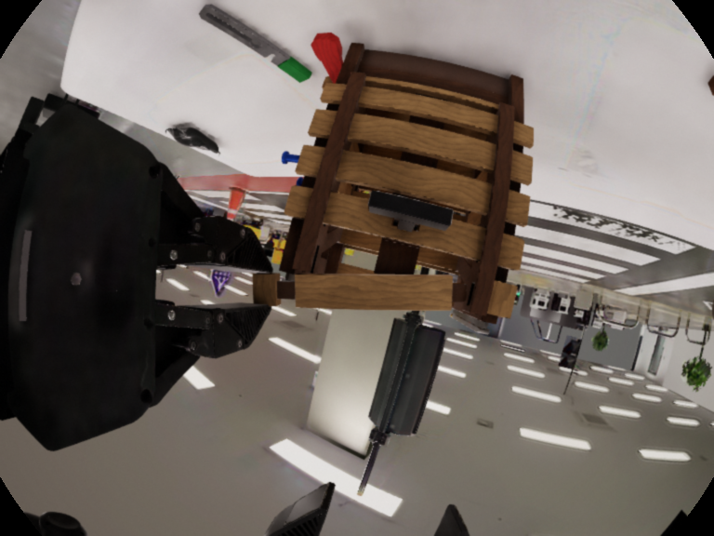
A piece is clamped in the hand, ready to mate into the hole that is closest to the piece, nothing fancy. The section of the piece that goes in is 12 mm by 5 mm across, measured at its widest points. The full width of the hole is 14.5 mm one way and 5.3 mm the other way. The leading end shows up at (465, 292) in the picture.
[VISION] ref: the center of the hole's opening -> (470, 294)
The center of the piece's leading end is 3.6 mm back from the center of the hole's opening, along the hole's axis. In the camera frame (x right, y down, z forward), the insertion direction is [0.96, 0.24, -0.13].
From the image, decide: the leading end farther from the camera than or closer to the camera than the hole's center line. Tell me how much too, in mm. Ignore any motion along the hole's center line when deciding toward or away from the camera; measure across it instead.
Can't tell exactly from this view: probably between 9.0 mm closer and 2.0 mm farther. A closer look or another angle would help.
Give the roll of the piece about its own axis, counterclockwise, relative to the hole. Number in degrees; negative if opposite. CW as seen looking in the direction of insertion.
-6
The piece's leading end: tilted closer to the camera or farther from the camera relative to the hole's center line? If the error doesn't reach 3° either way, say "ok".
ok
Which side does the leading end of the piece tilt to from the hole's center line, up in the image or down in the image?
up
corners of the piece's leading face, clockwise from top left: (465, 283), (467, 284), (466, 301), (464, 300)
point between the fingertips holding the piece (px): (256, 288)
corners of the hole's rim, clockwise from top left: (472, 283), (474, 283), (469, 305), (467, 304)
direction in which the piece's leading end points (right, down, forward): [0.99, 0.01, -0.11]
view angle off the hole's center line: 74°
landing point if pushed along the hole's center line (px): (470, 293)
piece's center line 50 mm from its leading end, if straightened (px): (391, 274)
